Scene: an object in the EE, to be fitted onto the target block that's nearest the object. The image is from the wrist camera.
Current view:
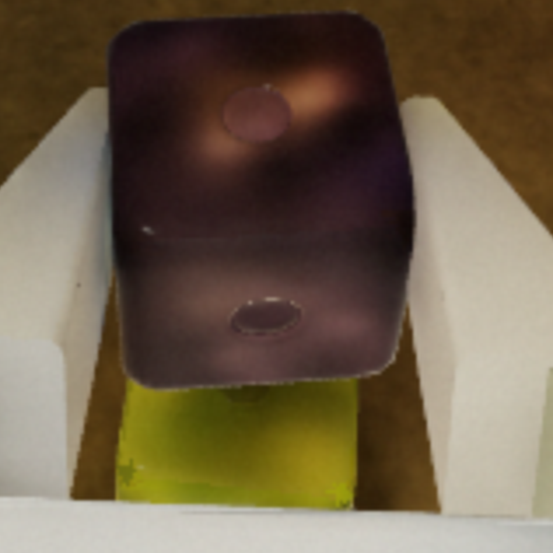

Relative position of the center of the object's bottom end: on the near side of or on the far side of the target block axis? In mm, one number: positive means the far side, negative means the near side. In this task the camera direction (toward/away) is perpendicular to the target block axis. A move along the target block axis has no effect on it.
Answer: 0.2
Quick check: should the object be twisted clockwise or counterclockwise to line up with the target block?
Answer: clockwise
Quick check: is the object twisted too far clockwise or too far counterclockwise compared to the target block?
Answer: counterclockwise
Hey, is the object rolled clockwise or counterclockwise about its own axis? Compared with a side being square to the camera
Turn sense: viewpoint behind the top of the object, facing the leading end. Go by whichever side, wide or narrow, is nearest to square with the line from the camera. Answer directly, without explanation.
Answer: Counterclockwise
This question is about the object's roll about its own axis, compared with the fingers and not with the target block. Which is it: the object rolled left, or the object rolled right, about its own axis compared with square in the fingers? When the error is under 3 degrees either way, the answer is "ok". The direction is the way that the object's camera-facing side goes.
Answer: Right
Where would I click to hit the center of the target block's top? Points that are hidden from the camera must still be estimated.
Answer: (241, 377)
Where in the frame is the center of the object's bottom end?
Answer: (248, 276)
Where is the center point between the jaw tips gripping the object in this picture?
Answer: (261, 148)
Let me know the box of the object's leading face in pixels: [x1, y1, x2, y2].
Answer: [118, 169, 392, 398]
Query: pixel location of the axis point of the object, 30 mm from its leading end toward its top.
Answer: (255, 141)
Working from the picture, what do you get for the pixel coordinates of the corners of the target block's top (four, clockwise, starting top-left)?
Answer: (145, 273), (355, 292), (348, 493), (117, 471)
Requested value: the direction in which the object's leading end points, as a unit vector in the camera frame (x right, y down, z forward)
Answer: [-0.01, 0.67, 0.74]
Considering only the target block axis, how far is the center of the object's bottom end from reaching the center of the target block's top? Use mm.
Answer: 28.0 mm
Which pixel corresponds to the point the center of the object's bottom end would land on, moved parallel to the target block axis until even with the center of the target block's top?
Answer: (240, 376)
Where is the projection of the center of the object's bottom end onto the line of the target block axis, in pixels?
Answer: (250, 278)
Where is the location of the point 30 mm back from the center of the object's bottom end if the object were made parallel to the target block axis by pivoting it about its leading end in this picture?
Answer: (260, 143)
